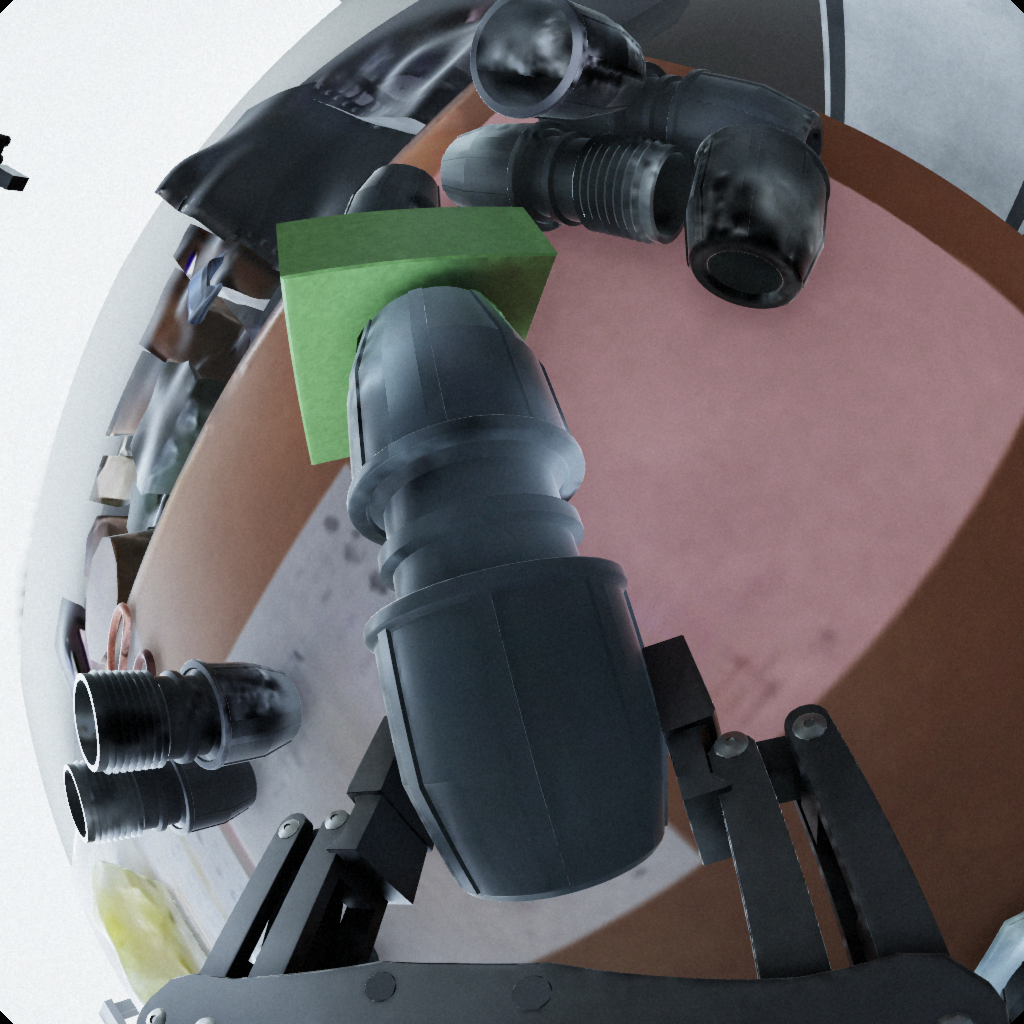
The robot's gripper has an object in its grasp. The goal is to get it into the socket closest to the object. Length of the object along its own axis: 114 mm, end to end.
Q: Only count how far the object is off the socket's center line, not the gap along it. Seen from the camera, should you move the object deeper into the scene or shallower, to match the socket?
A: Deeper
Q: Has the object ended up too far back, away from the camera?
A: No
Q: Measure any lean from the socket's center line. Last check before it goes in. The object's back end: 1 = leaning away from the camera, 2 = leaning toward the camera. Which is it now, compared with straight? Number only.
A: 2
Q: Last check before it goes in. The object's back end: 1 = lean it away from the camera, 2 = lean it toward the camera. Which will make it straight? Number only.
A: 1
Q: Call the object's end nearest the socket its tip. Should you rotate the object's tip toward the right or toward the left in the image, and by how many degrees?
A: Toward the left, 6°
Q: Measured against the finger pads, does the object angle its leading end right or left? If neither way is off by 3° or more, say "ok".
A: ok
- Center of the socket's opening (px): (431, 347)
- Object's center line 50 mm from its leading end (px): (474, 520)
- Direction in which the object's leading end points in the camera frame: [-0.24, -0.87, 0.42]
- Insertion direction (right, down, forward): [-0.36, -0.87, 0.34]
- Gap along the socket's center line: 6 mm
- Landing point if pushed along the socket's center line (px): (426, 322)
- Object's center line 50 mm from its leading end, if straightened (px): (505, 518)
